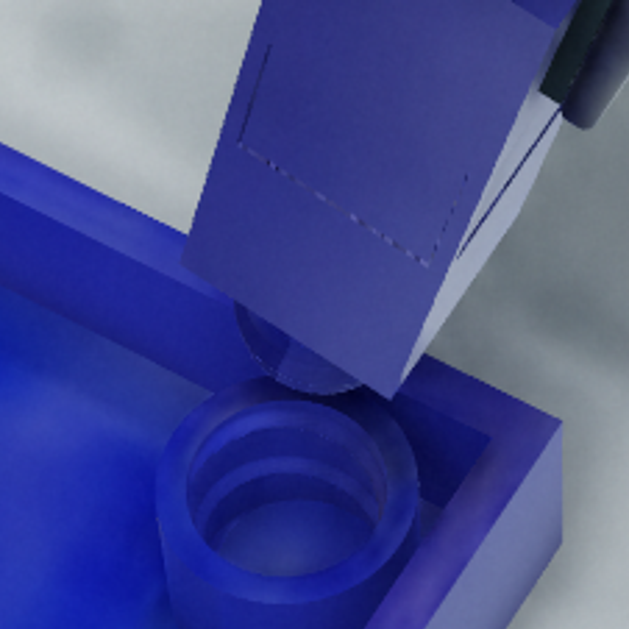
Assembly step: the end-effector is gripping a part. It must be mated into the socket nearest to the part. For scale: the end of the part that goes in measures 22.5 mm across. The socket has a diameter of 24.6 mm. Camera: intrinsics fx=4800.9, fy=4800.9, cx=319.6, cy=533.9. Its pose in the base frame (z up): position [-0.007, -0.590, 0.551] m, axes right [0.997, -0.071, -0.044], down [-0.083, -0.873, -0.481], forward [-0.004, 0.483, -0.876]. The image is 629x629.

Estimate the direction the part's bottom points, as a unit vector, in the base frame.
[-0.18, 0.16, -0.97]
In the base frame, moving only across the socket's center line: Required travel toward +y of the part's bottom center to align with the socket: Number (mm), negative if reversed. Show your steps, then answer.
Move to the right ≈ -5.8 mm, along [1.00, 0.01, 0.00]
Move away from the viewer ≈ -19.1 mm, along [-0.01, 1.00, 0.00]
y: -5.8 × 0.01 + -19.1 × 1.0 = -19.2 mm
Final answer: -19.2
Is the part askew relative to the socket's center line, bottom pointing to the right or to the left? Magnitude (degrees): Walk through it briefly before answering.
Bottom at (318, 319)
50 mm back along its center line: (383, 152)
If it were straight, that would be at (299, 92)
The difference has a component of 78.4 px to the right
At about 8.73 px/mm, that's 78.4 / 8.73 = 9.0 mm
Its tail end leans asin(9.0 / 50) = 10° that way, so its bottom points to the left
Final answer: 10° left
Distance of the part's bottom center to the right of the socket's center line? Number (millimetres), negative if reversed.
5.8
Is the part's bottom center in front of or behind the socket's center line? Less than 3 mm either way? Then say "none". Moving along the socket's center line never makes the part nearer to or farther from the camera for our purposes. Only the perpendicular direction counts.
Behind
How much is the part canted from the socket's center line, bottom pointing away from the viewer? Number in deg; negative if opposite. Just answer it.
10
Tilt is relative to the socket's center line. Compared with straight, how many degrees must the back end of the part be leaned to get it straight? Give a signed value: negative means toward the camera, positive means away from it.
+10°
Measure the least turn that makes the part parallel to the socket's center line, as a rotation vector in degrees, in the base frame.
[-9, -11, 0]
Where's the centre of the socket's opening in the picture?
(286, 487)
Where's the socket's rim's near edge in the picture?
(294, 576)
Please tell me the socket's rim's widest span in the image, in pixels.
202
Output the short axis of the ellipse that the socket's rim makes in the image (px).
174
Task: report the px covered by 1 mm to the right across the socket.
8.1
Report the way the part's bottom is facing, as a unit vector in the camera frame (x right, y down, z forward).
[-0.15, 0.34, 0.93]
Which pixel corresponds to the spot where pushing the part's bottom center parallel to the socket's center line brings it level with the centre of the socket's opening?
(321, 351)
